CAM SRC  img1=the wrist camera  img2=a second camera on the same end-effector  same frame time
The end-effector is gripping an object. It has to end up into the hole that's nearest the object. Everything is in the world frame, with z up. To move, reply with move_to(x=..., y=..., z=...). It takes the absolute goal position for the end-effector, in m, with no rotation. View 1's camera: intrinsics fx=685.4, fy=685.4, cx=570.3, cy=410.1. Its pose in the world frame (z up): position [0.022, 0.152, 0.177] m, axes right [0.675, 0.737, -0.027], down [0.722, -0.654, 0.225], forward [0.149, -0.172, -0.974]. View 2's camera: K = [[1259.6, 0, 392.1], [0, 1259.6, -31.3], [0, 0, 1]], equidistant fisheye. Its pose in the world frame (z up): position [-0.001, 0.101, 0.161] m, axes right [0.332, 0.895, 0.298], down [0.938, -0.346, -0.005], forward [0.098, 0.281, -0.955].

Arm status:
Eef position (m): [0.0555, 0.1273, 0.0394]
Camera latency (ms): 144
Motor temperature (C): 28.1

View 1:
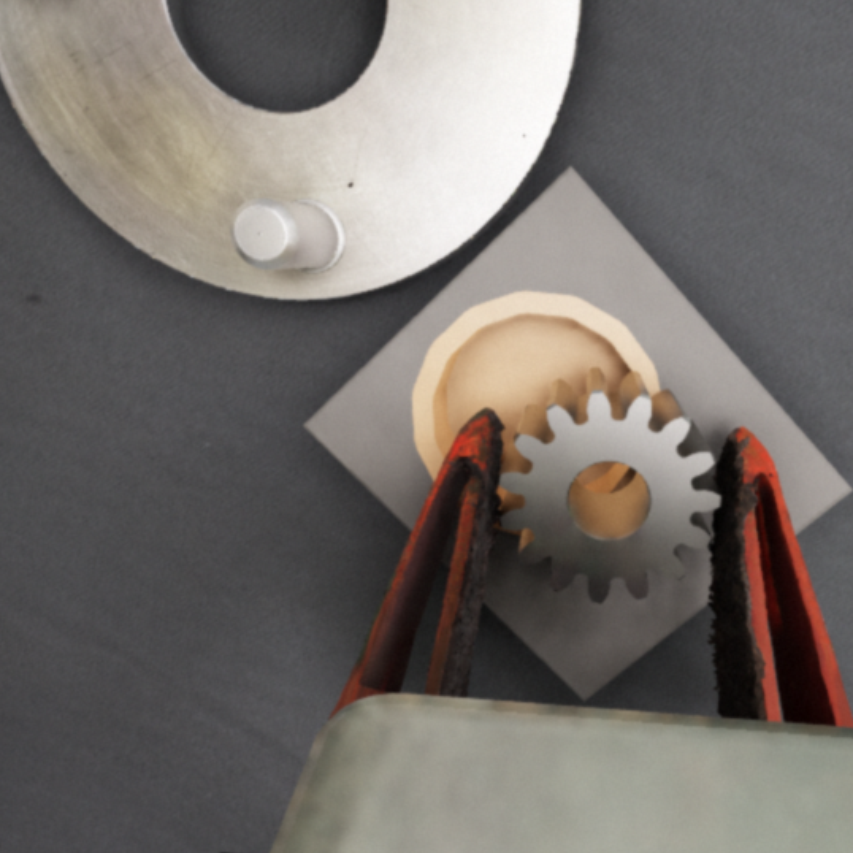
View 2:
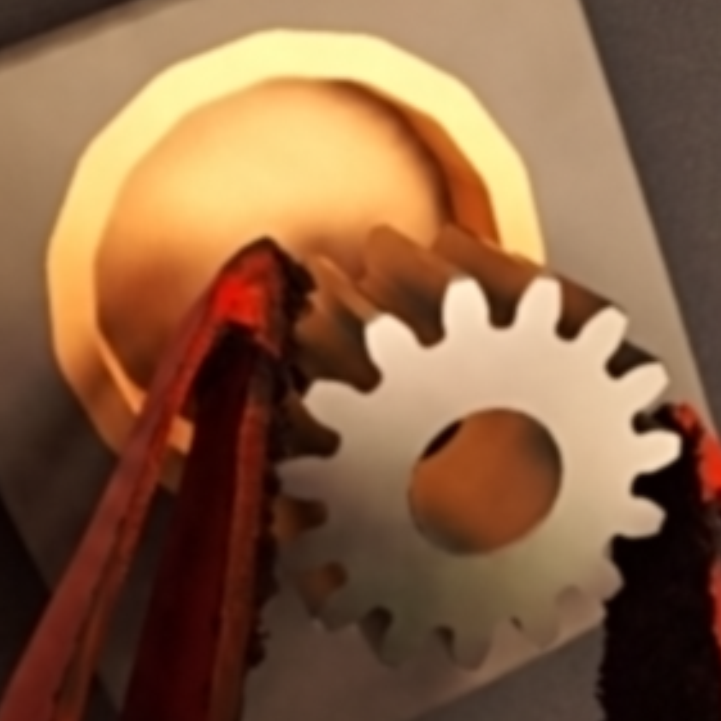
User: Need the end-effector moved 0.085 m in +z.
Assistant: move_to(x=0.0555, y=0.1273, z=0.1244)
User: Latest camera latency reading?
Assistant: 144 ms
